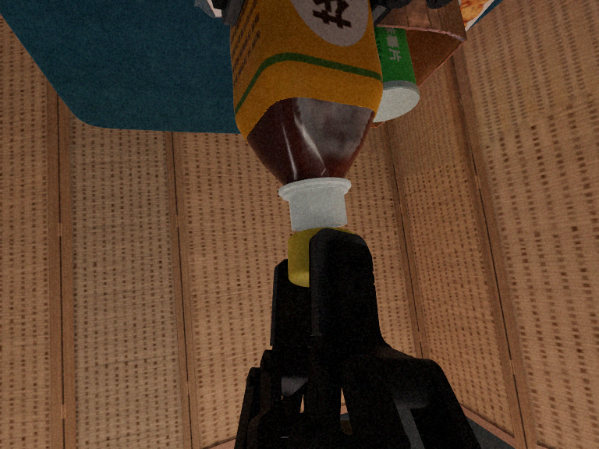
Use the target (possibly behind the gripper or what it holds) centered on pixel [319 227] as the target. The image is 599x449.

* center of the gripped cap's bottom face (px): (322, 241)
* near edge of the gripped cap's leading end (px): (321, 227)
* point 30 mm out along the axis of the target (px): (326, 295)
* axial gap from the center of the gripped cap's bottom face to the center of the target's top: 6.3 mm
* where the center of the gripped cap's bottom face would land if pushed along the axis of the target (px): (320, 227)
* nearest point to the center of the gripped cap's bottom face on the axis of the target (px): (320, 241)

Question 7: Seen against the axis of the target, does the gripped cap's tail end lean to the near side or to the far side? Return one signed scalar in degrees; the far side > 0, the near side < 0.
-18

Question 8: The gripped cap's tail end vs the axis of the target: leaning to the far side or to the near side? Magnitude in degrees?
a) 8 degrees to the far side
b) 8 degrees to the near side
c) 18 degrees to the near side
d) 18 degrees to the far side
c

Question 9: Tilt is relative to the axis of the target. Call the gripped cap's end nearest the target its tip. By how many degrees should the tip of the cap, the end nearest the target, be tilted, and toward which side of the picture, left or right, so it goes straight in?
3° to the left

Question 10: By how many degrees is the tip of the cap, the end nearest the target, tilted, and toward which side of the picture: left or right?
3° to the right
